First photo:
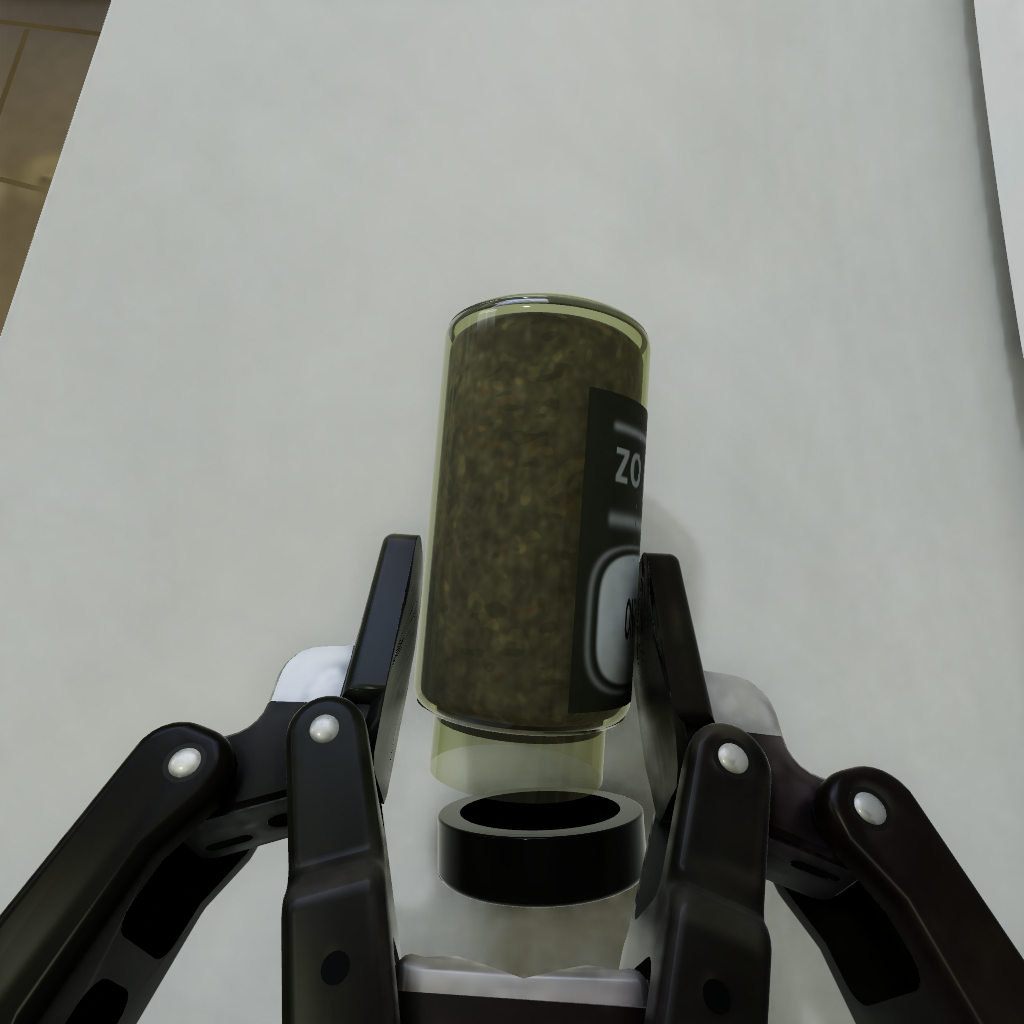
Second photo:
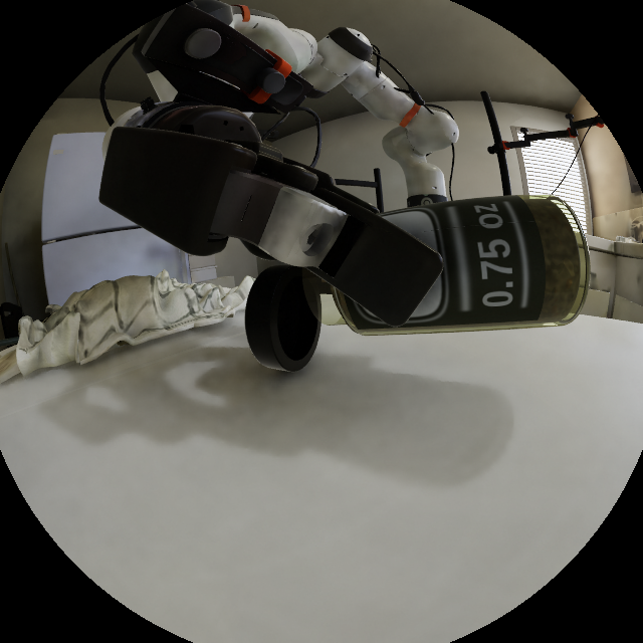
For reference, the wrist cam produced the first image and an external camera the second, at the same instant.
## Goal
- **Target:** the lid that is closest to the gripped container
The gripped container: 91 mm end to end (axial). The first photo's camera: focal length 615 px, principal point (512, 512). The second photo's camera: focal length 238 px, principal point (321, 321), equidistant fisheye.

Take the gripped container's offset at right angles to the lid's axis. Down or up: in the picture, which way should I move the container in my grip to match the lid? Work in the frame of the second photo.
down
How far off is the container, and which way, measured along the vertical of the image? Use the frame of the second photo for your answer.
14.8 mm toward the top
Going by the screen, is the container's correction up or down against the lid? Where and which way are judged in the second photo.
The correction is down on the screen.
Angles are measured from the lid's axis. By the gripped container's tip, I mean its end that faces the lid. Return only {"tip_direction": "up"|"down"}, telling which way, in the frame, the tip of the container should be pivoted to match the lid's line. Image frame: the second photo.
{"tip_direction": "up"}
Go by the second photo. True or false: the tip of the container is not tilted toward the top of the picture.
True
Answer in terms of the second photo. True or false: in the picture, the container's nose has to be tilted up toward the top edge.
True
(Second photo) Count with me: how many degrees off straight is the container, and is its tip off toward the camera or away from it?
7.7 degrees, away from the camera.
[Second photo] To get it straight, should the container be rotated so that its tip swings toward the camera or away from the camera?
Toward the camera
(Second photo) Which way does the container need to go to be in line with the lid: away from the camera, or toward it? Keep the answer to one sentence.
It needs to go toward the camera.
